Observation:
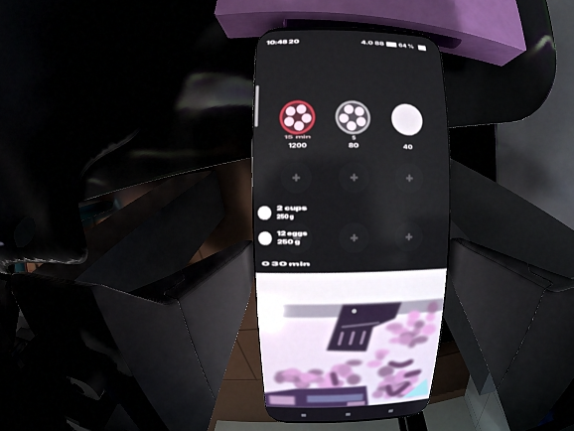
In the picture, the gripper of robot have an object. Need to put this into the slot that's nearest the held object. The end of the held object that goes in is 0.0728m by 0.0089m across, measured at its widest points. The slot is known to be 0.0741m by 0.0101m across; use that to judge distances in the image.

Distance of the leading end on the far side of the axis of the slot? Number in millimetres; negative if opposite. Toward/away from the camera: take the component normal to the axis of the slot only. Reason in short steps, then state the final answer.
Leading end at [349, 30], slot at [375, 30]
Gap along the axis ≈ 2.2 mm
Pushed straight in, it lands at [349, 25]
Its miss has a component of 4.1 px closer to the camera
Scale that way ≈ 1.25 px/mm
Offset = 4.1 / 1.25 = 3.3 mm
So: -3.3

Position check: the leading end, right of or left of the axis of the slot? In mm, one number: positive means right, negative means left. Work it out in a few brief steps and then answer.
Leading end at [349, 30], slot at [375, 30]
Gap along the axis ≈ 2.2 mm
Pushed straight in, it lands at [349, 25]
Its miss has a component of 25.4 px left
Scale that way ≈ 2.5 px/mm
Offset = 25.4 / 2.5 = 10.2 mm
So: -10.2

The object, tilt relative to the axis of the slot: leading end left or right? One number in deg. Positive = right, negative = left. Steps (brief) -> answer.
Leading end at [349, 30]
50 mm back along its center line: [354, 151]
If it were straight, that would be at [346, 151]
The difference has a component of 7.6 px right
At about 2.79 px/mm, that's 7.6 / 2.79 = 2.7 mm
Its back end leans asin(2.7 / 50) = 3° that way, so its leading end points left
So: -3
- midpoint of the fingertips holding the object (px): [349, 254]
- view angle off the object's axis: 58 deg
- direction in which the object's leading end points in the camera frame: [-0.01, -1.00, -0.07]
